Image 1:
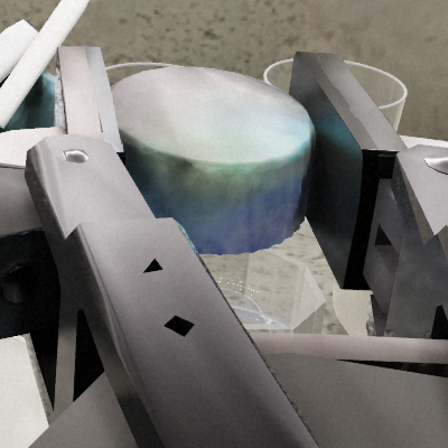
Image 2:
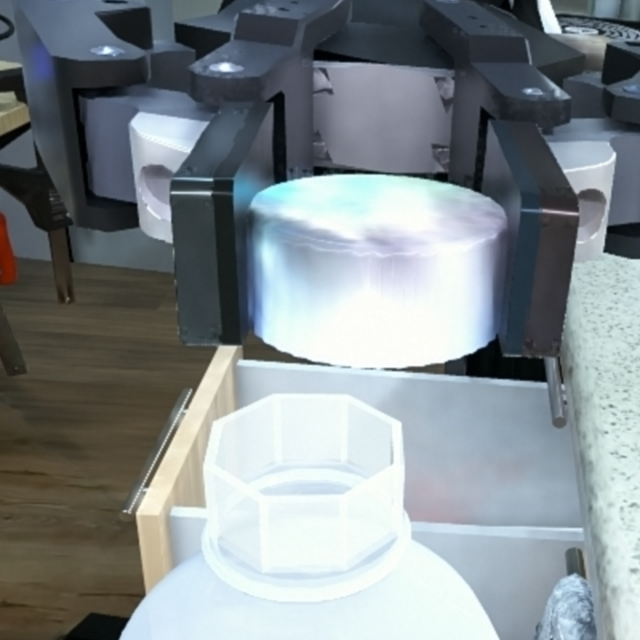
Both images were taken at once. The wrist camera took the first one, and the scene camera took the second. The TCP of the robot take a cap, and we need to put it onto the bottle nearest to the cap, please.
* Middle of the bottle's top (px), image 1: [239, 281]
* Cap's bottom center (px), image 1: [197, 193]
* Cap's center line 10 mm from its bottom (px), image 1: [204, 139]
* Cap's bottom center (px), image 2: [377, 315]
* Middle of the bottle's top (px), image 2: [307, 443]
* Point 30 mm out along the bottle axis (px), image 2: [303, 242]
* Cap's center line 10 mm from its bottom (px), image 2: [378, 244]
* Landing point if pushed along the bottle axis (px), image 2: [374, 431]
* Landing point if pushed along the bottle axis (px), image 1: [188, 291]
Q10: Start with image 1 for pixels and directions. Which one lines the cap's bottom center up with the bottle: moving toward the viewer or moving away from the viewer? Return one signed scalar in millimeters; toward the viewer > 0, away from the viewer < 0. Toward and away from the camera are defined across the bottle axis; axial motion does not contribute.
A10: -5.5
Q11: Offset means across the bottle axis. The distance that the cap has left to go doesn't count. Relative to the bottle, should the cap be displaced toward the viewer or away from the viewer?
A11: Away from the viewer
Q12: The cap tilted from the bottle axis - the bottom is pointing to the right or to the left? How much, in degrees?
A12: 1° left
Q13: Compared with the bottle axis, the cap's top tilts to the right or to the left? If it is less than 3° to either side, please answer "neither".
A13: neither
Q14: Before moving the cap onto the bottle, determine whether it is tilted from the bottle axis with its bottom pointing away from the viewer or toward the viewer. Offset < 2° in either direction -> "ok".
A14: Away
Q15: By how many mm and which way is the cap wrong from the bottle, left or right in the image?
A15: 8.1 mm left
